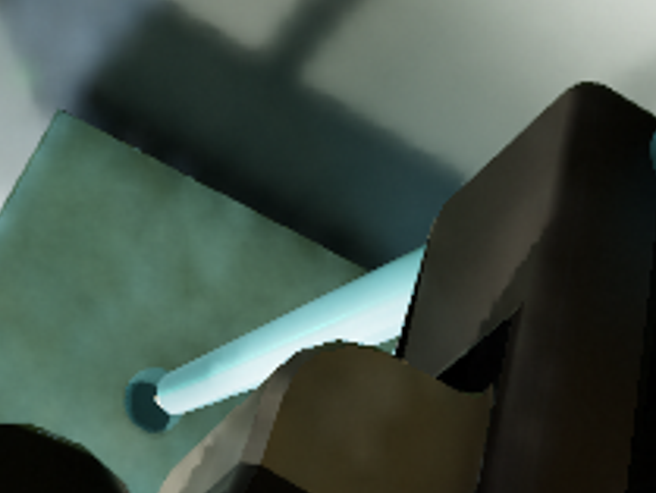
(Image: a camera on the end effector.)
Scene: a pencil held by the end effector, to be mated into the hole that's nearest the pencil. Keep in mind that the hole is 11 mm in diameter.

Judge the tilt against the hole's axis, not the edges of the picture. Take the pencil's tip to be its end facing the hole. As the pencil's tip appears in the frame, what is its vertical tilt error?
Tip tilted up
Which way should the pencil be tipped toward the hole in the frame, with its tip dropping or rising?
dropping
